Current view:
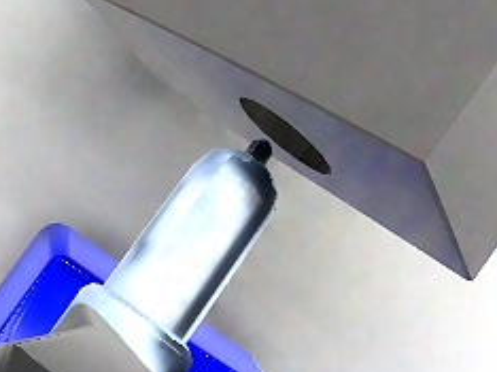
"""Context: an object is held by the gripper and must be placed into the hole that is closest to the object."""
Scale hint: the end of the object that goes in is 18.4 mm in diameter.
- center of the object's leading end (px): [266, 141]
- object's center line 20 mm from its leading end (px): [209, 222]
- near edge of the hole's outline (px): [293, 126]
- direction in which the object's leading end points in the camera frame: [0.56, -0.78, 0.26]
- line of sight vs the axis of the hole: 78°
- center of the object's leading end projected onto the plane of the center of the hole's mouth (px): [278, 127]
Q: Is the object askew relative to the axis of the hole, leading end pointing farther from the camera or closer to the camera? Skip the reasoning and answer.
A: farther
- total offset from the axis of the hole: 3.8 mm
